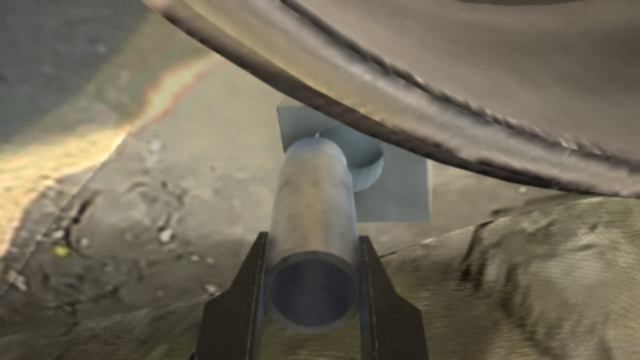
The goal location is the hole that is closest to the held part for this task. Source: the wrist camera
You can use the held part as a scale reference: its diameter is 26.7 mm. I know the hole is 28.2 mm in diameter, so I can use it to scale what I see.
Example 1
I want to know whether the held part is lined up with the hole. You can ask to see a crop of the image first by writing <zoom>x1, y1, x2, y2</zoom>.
<zoom>130, 50, 400, 320</zoom>
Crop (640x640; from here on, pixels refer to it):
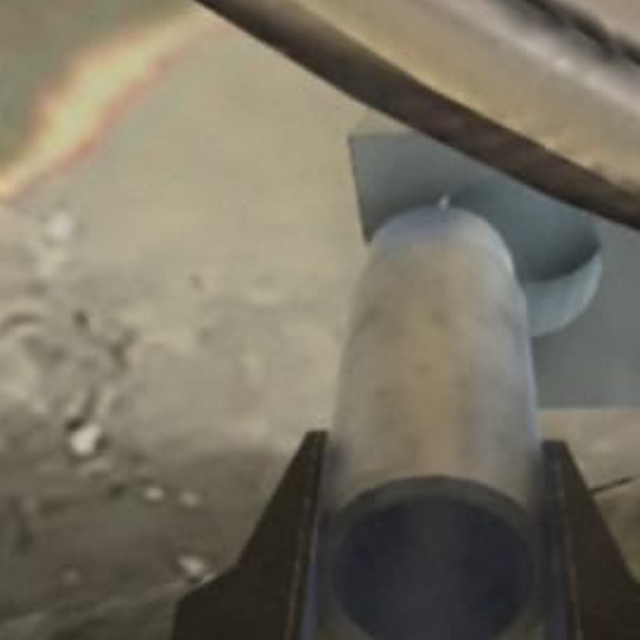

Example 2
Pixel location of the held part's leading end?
(437, 275)

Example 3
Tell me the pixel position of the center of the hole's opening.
(511, 257)

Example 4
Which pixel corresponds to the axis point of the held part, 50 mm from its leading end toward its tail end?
(434, 443)

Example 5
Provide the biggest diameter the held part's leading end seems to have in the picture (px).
153 px

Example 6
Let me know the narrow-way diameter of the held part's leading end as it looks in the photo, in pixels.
138 px

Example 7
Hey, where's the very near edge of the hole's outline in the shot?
(544, 179)

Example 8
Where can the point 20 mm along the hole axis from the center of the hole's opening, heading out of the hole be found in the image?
(491, 312)

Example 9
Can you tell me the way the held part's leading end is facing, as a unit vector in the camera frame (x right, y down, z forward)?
[0.00, -0.45, 0.90]

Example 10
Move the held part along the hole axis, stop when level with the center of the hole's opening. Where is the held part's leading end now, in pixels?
(441, 265)

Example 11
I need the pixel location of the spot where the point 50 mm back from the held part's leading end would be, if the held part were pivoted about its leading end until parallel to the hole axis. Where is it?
(362, 436)

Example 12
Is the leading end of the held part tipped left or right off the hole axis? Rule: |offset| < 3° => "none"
left

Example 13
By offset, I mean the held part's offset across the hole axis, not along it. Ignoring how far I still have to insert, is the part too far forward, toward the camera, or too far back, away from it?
It's too far back.

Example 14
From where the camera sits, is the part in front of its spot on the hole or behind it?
behind

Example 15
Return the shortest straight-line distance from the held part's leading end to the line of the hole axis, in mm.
11.4 mm
